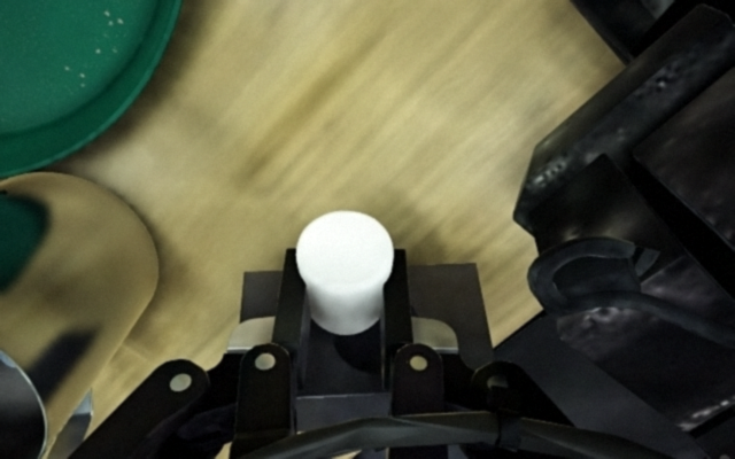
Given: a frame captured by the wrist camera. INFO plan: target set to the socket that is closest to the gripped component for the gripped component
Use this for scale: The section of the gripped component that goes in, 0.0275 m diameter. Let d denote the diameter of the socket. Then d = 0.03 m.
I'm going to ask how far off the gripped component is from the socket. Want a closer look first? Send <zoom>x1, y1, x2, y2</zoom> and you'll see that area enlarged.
<zoom>260, 210, 490, 440</zoom>
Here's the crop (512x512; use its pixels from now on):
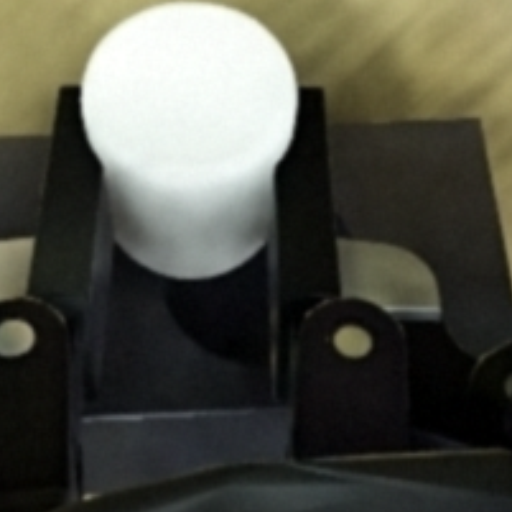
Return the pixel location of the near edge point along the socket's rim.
(258, 365)
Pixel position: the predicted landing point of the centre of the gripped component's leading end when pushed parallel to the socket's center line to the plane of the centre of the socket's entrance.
(192, 212)
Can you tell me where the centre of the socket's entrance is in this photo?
(258, 265)
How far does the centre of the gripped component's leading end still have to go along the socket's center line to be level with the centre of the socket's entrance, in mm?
4.3 mm
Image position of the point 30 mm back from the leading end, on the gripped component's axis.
(189, 92)
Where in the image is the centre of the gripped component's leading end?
(192, 199)
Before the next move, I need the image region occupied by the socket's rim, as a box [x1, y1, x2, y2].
[157, 176, 359, 364]
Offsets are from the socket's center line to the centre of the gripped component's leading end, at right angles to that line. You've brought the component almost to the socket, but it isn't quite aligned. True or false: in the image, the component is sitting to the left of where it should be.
True
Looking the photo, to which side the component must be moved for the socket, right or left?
Right
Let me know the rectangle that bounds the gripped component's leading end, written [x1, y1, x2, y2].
[103, 124, 279, 282]
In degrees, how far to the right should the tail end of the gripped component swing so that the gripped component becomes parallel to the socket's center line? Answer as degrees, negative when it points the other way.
-0.4
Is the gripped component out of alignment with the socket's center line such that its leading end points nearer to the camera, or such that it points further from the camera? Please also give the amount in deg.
0.0 deg
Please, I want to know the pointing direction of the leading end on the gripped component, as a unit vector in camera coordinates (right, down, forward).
[-0.02, 0.57, 0.82]
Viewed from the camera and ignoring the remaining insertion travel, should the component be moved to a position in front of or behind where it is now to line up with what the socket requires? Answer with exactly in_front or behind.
in_front
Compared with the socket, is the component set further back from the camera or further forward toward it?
Further back
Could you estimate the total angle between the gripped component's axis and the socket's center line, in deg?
0.4 deg
